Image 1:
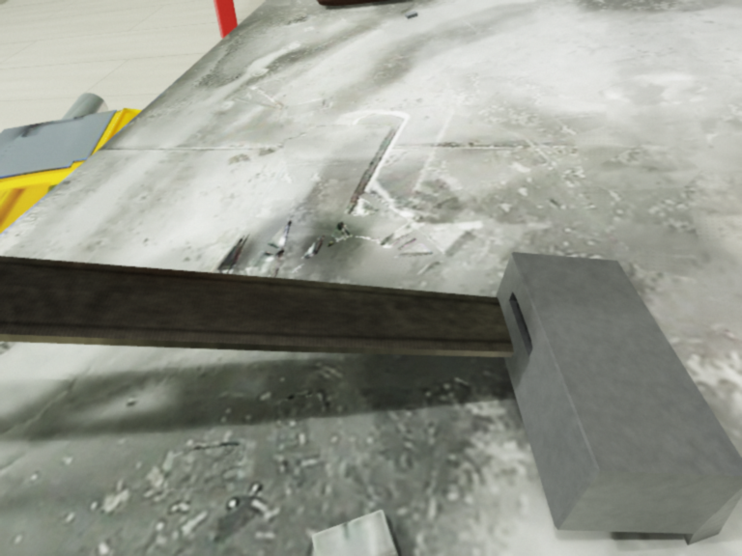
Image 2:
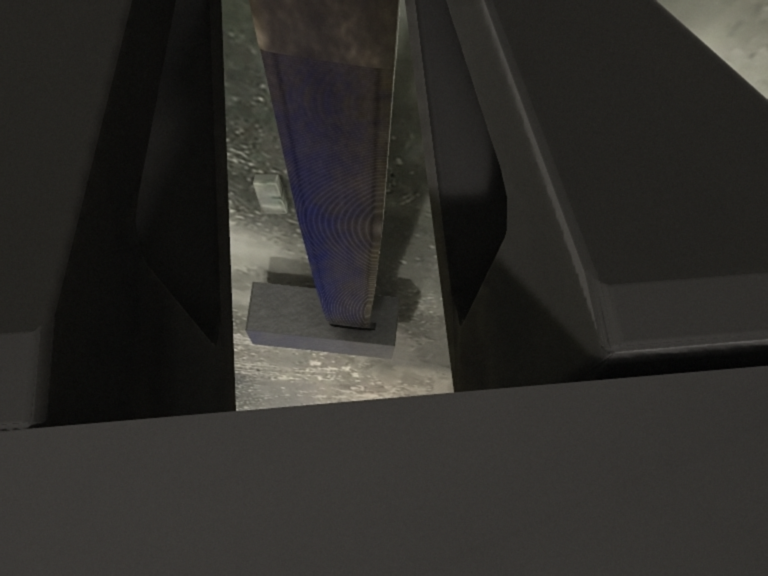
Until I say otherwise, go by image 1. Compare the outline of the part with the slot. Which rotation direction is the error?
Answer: Clockwise

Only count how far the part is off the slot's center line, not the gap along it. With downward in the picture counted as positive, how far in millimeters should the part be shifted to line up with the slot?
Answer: -1.1 mm

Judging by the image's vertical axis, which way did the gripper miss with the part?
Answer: Down

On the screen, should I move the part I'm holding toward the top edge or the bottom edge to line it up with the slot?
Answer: top

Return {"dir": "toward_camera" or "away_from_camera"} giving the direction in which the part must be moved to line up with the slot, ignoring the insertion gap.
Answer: {"dir": "away_from_camera"}
